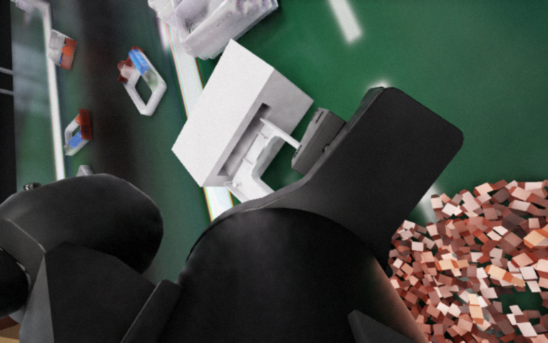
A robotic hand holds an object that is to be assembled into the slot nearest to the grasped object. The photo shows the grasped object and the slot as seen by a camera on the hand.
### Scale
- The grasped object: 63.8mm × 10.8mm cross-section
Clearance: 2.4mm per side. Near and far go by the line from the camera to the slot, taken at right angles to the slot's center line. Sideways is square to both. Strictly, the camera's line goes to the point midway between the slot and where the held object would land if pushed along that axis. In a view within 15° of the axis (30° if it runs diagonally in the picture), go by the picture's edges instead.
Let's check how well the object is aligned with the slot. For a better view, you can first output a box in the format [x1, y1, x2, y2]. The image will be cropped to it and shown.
[150, 50, 310, 210]
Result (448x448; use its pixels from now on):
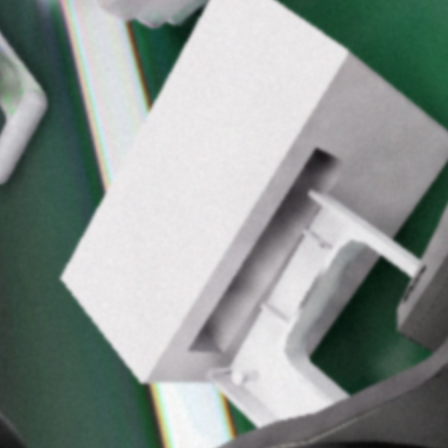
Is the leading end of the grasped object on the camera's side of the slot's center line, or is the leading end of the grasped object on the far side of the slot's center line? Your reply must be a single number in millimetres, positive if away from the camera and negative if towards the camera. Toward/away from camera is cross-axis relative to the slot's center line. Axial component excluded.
7.1
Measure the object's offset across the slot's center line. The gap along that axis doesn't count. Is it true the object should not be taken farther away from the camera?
Yes
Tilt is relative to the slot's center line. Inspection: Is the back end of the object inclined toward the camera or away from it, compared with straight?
The back end is inclined 4° away from the camera.
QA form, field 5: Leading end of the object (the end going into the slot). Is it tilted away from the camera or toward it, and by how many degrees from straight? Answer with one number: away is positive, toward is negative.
-4°
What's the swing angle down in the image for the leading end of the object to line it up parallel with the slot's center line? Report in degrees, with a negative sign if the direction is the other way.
-5
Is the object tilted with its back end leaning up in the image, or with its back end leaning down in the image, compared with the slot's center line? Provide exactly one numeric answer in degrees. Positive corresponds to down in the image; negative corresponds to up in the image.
-5
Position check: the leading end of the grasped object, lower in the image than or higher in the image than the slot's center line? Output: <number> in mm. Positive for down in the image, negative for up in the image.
5.9
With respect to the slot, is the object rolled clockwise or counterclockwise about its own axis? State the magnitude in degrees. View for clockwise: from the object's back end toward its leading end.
counterclockwise, 1°
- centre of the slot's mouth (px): (265, 259)
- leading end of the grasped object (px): (266, 288)
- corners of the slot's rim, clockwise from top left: (316, 146), (347, 163), (223, 353), (186, 351)
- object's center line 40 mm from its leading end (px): (366, 372)
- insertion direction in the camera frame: [-0.64, -0.63, 0.44]
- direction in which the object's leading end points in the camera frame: [-0.72, -0.59, 0.37]
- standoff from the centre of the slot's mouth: 2.5 mm
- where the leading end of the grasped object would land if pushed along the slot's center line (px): (261, 283)
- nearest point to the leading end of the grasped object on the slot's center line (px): (271, 264)
